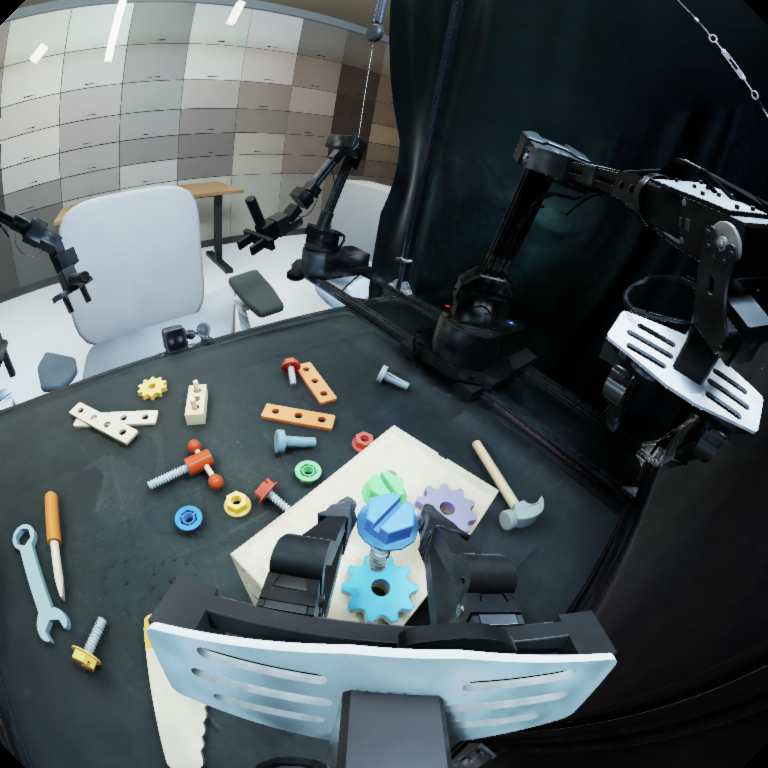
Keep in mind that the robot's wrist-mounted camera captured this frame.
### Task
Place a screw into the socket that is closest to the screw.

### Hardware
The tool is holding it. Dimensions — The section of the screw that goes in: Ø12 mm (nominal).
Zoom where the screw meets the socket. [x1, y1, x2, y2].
[330, 540, 430, 640]
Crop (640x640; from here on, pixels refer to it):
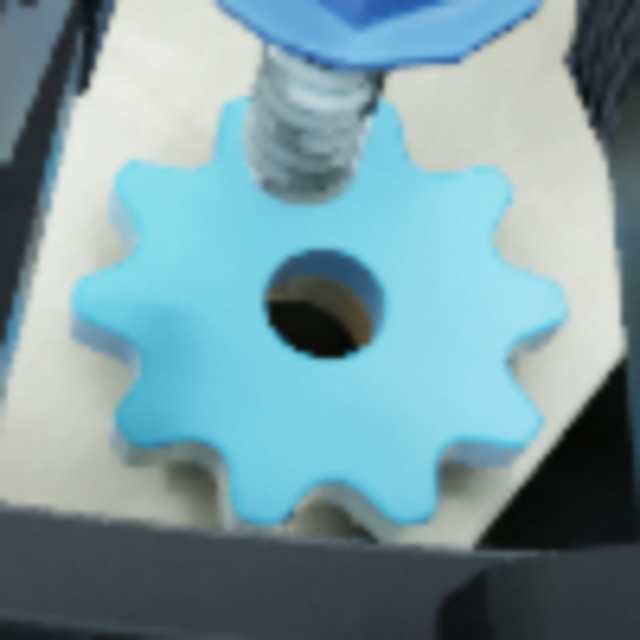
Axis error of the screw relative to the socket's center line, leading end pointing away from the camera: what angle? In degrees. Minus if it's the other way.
-3
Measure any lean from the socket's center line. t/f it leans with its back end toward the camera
false
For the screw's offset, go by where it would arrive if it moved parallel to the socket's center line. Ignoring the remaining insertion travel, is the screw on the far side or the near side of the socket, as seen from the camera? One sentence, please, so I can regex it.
It is on the far side.
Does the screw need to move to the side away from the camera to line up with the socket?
No
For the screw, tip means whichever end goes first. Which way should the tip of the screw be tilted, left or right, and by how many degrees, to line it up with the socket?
Left, 2 degrees
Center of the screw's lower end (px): (301, 162)
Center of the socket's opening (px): (325, 303)
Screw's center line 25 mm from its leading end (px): (337, 37)
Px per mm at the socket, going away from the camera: 8.2
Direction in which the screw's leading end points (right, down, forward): [-0.14, 0.83, 0.54]
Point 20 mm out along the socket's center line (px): (355, 237)
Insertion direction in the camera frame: [-0.16, 0.79, 0.59]
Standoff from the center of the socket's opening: 28.7 mm
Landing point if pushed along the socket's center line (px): (262, 265)
